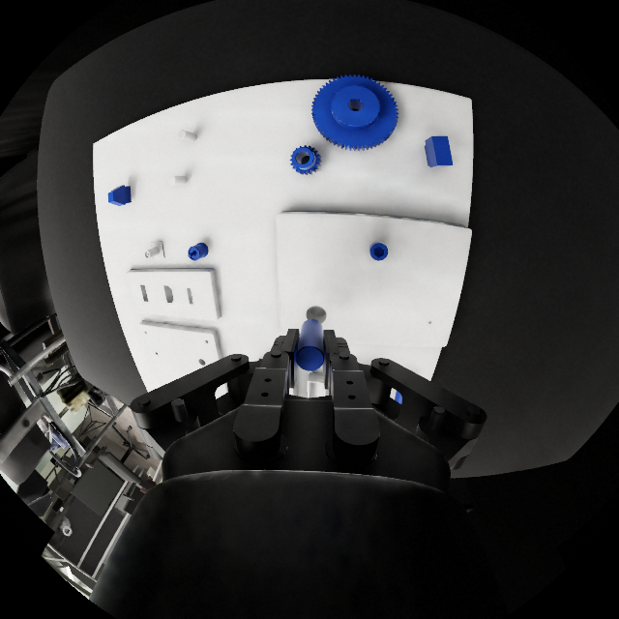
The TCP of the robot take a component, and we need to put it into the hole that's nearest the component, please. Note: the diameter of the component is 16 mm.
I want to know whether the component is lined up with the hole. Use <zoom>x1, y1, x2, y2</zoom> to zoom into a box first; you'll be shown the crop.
<zoom>240, 280, 360, 400</zoom>
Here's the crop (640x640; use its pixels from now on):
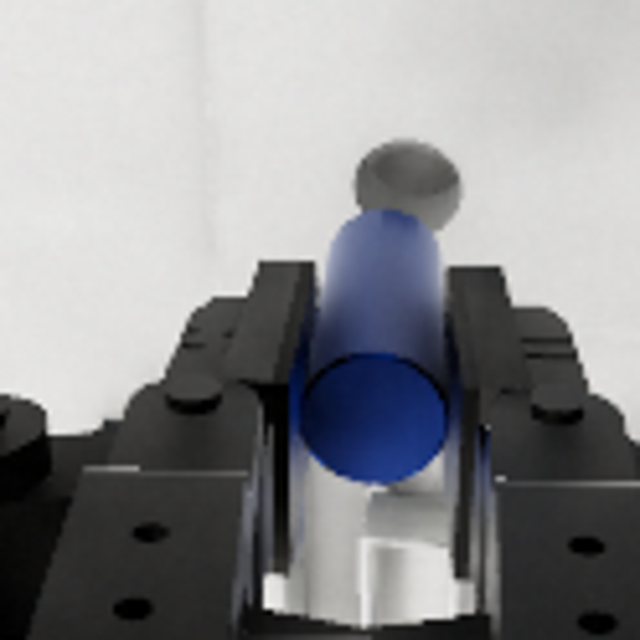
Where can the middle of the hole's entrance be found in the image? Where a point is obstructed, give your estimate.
(407, 189)
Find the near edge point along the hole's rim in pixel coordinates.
(420, 141)
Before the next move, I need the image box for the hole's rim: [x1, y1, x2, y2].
[353, 139, 462, 236]
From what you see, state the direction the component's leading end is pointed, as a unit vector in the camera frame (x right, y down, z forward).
[0.03, -0.27, 0.96]
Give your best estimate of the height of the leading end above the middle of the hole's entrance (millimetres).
22.3 mm
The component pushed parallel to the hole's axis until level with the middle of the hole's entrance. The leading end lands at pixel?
(404, 190)
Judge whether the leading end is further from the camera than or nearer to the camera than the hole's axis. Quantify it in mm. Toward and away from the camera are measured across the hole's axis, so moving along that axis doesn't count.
further, 0.4 mm
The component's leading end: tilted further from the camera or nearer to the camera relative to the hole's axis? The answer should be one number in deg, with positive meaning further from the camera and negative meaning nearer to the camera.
+11
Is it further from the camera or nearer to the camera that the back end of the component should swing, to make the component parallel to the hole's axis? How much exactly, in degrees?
further, 11°
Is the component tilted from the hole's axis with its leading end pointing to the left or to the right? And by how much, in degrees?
left, 4°
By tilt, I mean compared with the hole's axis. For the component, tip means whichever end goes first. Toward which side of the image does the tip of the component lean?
Left
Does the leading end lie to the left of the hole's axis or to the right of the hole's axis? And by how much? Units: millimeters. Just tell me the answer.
left, 0.5 mm
